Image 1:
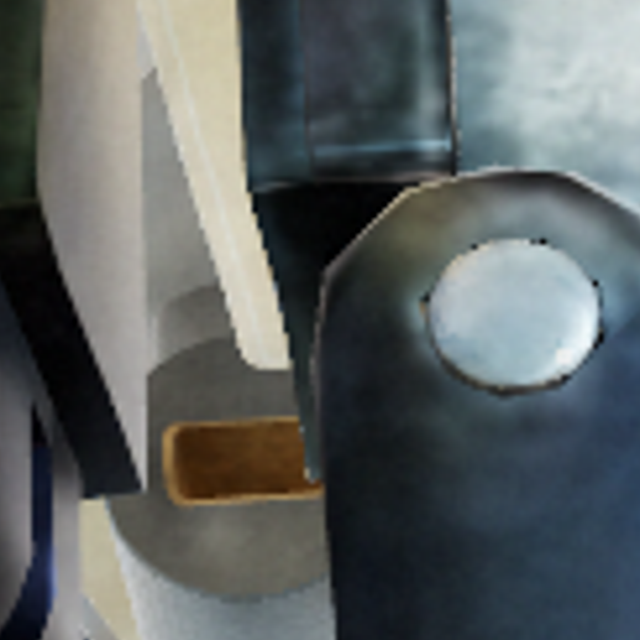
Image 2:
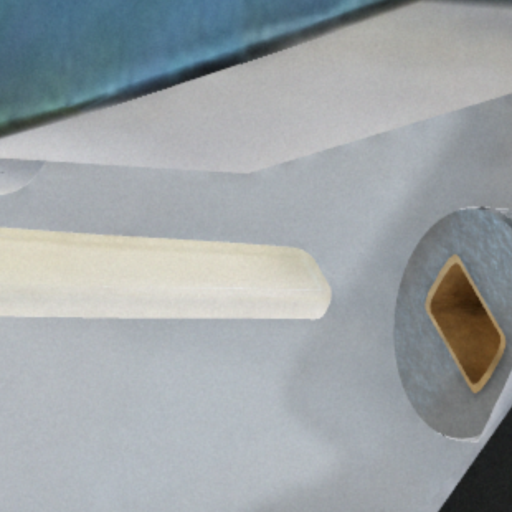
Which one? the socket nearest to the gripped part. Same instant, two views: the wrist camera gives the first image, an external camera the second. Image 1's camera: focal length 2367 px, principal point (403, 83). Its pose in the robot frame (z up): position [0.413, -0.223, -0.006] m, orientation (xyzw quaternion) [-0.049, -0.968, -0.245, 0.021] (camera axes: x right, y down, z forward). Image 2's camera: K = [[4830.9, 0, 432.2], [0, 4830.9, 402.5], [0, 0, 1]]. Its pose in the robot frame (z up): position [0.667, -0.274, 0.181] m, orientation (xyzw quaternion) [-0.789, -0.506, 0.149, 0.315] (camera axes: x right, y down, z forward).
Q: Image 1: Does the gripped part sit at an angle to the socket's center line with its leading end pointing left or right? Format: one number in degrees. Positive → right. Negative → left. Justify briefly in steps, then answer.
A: Leading end at (295, 353)
30 mm back along its center line: (249, 95)
If it were straight, that would be at (267, 90)
The difference has a component of 18.7 px left
At about 18.04 px/mm, that's 18.7 / 18.04 = 1.0 mm
Its rear end leans asin(1.0 / 30) = 2° that way, so its leading end points right
Answer: 2
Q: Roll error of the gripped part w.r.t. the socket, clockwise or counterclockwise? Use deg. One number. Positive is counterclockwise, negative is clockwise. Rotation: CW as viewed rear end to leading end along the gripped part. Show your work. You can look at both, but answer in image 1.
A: Across its leading end, its midline runs from (242, 357) to (348, 348)
Matched to the socket, that would run from (242, 357) to (348, 348)
So it's rolled about 0°
Answer: 0
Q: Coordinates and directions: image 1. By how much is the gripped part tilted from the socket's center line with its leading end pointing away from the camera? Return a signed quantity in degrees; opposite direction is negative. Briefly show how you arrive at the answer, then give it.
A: Leading end at (295, 353)
30 mm back along its center line: (249, 95)
If it were straight, that would be at (267, 90)
The difference has a component of 2.5 px toward the camera
At about 14.5 px/mm, that's 2.5 / 14.5 = 0.2 mm
Its rear end leans asin(0.2 / 30) = 0° that way
Answer: 0
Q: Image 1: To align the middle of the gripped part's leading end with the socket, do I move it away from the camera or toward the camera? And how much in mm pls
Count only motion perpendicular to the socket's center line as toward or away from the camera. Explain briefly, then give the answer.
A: Image 1: leading end at (295, 353), socket at (248, 459)
Image 2: leading end at (317, 283), socket at (465, 323)
Let g be the gap along the axis, d the offset away from image 1's camera, and s the offset to the right in image 1
s ≈ 4.1 mm
In image 1 it looks 6.4 mm out along the axis: 0.45 g + 0.89 d - 0.02 s = 6.4
In image 2 it looks 13.2 mm out along the axis: 0.78 g + 0.39 d + 0.49 s = 13.2
Solving: g = 14.3 mm, d = 0.0 mm
Answer: 0.0 mm
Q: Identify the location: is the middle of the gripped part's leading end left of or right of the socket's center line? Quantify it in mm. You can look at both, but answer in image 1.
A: Right, 4.1 mm
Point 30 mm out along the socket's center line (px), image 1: (215, 235)
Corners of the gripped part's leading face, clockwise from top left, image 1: (241, 341), (346, 332), (349, 364), (243, 374)
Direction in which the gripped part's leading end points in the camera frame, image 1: [0.05, 0.57, 0.82]
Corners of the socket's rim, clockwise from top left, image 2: (455, 258), (505, 343), (474, 388), (425, 303)
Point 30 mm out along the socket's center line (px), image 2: (192, 303)
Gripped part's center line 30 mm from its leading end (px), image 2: (40, 268)
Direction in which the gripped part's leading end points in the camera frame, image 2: [0.76, 0.03, 0.65]
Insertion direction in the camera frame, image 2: [0.78, 0.05, 0.62]
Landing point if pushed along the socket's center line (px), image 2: (445, 293)
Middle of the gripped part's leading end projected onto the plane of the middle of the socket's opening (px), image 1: (305, 451)
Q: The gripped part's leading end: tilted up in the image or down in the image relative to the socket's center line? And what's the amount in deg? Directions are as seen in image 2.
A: Up, 1°
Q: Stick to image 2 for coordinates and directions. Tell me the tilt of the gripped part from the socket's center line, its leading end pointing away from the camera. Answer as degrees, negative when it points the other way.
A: 2
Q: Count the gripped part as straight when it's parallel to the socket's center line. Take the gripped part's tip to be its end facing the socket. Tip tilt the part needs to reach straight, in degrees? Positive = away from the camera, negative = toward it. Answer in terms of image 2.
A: -2°
